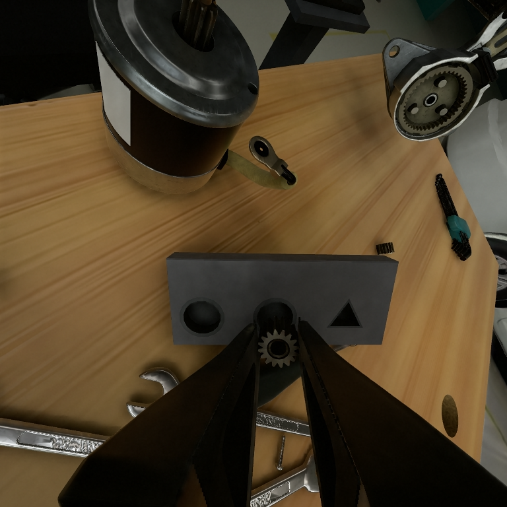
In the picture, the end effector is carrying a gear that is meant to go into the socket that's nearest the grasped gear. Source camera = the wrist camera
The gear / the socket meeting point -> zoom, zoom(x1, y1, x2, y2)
zoom(220, 290, 320, 390)
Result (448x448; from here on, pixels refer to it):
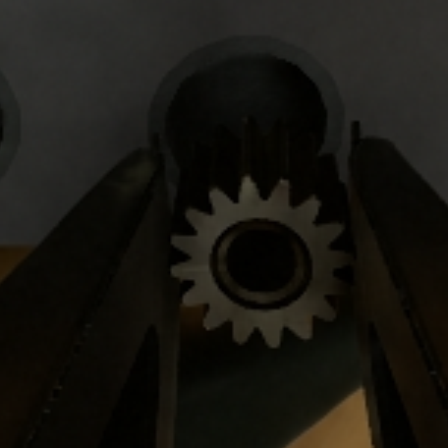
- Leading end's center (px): [261, 192]
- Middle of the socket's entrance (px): [246, 125]
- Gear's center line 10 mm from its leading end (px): [260, 246]
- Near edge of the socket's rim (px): [229, 53]
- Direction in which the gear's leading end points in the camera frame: [0.12, -0.18, 0.98]
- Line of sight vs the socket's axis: 33°
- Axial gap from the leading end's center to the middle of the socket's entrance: 13 mm
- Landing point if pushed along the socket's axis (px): [246, 126]

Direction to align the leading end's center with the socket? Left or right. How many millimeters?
0 mm

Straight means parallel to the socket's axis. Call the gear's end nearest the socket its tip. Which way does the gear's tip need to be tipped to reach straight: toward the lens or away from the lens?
Toward the lens, by 6°.

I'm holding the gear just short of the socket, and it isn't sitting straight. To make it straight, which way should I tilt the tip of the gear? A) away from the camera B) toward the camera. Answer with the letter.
B

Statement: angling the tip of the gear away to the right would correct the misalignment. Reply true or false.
false

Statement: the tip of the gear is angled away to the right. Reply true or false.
true
